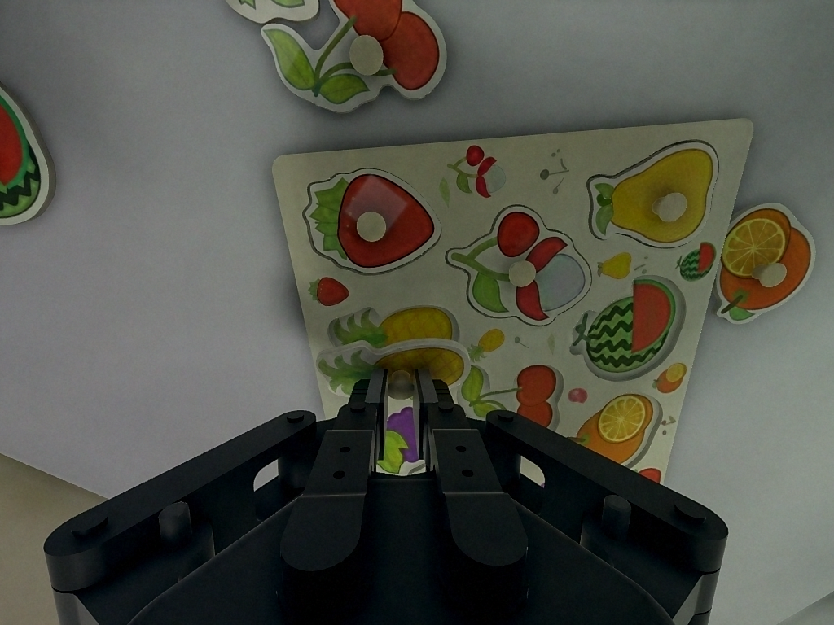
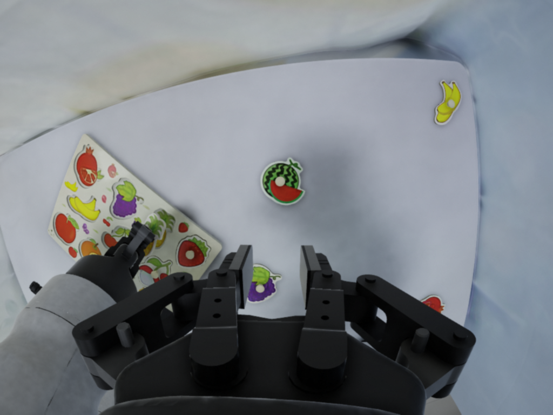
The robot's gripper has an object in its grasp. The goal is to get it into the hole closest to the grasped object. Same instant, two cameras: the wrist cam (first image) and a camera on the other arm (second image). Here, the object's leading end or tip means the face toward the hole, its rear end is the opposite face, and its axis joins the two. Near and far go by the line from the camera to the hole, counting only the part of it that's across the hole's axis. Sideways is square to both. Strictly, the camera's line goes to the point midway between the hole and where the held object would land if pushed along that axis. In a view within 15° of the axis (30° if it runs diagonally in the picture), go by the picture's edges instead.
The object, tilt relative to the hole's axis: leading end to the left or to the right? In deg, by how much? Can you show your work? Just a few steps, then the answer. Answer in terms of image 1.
Leading end at (395, 365)
10 mm back along its center line: (395, 384)
If it were straight, that would be at (395, 377)
The difference has a component of 0.7 px to the left
At about 2.32 px/mm, that's 0.7 / 2.32 = 0.3 mm
Its rear end leans asin(0.3 / 10) = 2° that way, so its leading end points to the right
Answer: Right, 2 degrees
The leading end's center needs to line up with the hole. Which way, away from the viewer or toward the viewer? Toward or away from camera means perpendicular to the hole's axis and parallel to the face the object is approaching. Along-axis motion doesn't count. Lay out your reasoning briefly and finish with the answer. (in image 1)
Image 1: leading end at (395, 365), hole at (395, 341)
Image 2: leading end at (150, 236), hole at (157, 229)
Let g be the gap along the axis, d the offset away from image 1's camera, and s the offset to the right in image 1
s ≈ -0.3 mm
In image 1 it looks 11.1 mm out along the axis: 0.44 g + 0.9 d = 11.1
In image 2 it looks 1.8 mm across the axis (down is positive): -0.96 d + 0.28 s = 1.8
Solving: g = 29.2 mm, d = -2.0 mm
Answer: Away
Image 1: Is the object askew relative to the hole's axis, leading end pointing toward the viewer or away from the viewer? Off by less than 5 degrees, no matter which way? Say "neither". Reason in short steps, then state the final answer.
If it were straight, the object would be seen about 30° from end-on
It's seen about 53° from end-on
Its rear end leans 53 - 30 = 23° away from the viewer, so its leading end points toward the viewer
Answer: Toward
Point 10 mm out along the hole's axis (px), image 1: (395, 349)
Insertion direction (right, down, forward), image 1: [-0.07, -0.36, 0.93]
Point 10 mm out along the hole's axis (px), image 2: (154, 231)
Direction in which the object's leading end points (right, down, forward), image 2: [0.29, 0.08, 0.95]
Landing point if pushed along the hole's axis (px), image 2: (158, 230)
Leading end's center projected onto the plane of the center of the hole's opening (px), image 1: (395, 337)
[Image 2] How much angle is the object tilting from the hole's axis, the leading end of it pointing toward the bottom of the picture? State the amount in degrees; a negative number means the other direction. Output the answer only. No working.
23
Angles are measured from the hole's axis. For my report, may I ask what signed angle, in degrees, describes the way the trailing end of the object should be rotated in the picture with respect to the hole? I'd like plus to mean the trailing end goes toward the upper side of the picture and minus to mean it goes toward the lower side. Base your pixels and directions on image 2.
-23°
